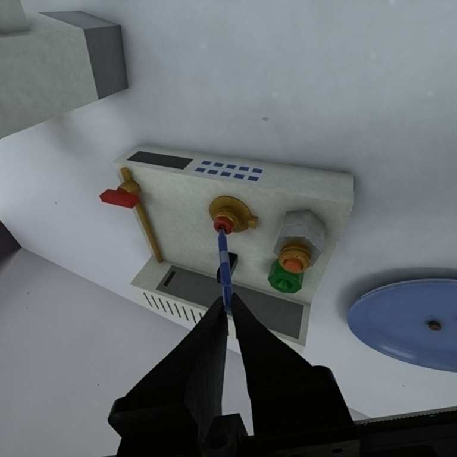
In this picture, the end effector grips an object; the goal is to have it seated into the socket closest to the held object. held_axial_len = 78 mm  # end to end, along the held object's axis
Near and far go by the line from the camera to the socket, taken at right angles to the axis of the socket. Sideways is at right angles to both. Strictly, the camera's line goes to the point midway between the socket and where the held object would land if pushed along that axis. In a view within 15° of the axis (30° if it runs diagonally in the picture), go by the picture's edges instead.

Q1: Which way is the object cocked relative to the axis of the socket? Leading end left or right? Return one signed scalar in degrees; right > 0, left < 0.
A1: -23
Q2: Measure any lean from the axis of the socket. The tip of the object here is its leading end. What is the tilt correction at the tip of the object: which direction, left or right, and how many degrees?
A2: Right, 23°
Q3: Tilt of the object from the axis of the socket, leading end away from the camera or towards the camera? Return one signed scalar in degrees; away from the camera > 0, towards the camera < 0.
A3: 12
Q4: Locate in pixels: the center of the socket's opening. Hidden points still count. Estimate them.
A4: (222, 228)
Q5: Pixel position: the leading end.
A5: (221, 229)
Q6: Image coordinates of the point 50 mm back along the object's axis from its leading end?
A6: (225, 275)
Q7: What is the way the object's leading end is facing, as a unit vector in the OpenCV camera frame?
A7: [-0.09, -0.67, 0.73]
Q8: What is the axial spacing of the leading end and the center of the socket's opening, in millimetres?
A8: 2 mm
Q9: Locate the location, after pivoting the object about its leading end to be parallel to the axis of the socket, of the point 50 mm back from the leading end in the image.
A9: (196, 273)
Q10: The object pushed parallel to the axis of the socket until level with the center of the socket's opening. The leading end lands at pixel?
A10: (222, 228)
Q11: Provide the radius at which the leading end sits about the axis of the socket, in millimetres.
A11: 0 mm
